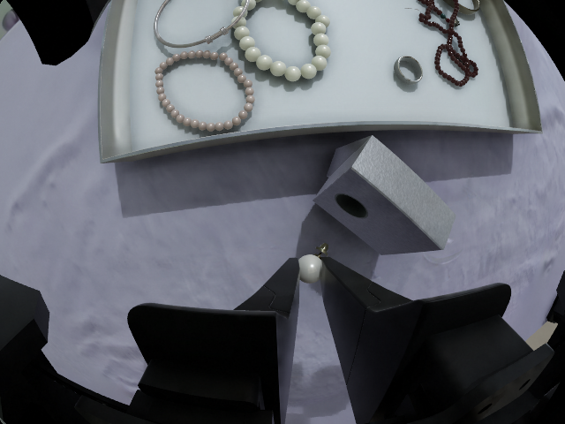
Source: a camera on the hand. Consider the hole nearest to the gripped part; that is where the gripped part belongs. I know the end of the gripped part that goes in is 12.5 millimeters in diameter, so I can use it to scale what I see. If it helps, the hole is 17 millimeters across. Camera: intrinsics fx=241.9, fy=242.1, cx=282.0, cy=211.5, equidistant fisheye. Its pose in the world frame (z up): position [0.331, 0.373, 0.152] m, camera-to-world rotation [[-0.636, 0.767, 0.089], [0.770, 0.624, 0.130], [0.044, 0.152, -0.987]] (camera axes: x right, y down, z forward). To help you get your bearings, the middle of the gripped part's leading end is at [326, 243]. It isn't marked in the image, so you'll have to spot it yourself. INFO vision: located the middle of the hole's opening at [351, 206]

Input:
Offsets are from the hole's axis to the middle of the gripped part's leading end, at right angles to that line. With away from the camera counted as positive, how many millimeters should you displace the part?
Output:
-2.7 mm
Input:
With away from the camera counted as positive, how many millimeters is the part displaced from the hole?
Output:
2.7 mm
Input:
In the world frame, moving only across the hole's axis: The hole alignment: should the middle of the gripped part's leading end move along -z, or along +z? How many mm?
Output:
2.4 mm +z
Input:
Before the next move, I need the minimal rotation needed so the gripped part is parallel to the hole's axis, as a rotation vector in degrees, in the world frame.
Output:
[0, 0, 0]
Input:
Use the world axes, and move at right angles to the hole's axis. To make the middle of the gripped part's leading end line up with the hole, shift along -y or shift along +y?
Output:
-y
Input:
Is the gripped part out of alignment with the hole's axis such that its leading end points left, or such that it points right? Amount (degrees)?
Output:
0°
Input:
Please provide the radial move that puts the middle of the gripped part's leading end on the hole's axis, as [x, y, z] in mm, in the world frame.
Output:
[-0.9, -0.9, 2.4]
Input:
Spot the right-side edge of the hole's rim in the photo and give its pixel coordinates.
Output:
[365, 216]
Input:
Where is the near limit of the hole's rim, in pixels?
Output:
[355, 199]
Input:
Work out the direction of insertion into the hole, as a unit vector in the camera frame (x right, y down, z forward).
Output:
[0.58, -0.77, 0.25]
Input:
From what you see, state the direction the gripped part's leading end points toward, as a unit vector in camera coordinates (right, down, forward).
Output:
[0.58, -0.77, 0.26]
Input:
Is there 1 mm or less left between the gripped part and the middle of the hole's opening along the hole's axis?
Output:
no
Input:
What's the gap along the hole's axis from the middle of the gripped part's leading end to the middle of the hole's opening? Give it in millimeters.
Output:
21.3 mm
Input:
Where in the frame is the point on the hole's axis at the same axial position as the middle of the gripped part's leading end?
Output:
[327, 242]
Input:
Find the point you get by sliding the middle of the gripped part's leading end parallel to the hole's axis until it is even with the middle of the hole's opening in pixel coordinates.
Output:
[349, 208]
